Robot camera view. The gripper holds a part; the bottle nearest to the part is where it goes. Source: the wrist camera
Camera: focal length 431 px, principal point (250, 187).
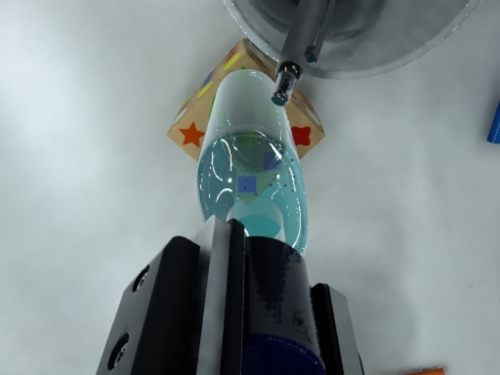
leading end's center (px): (255, 276)
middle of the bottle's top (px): (254, 221)
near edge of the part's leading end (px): (254, 235)
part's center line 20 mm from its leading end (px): (255, 353)
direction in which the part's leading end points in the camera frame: [0.00, -0.54, 0.84]
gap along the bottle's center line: 2.4 cm
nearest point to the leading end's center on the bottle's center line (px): (255, 275)
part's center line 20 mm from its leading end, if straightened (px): (256, 345)
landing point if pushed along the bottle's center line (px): (254, 222)
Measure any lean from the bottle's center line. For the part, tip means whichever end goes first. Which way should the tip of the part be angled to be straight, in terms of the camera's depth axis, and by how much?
Away from the camera, 6°
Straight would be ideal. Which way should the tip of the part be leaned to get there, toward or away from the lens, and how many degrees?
Away from the lens, 6°
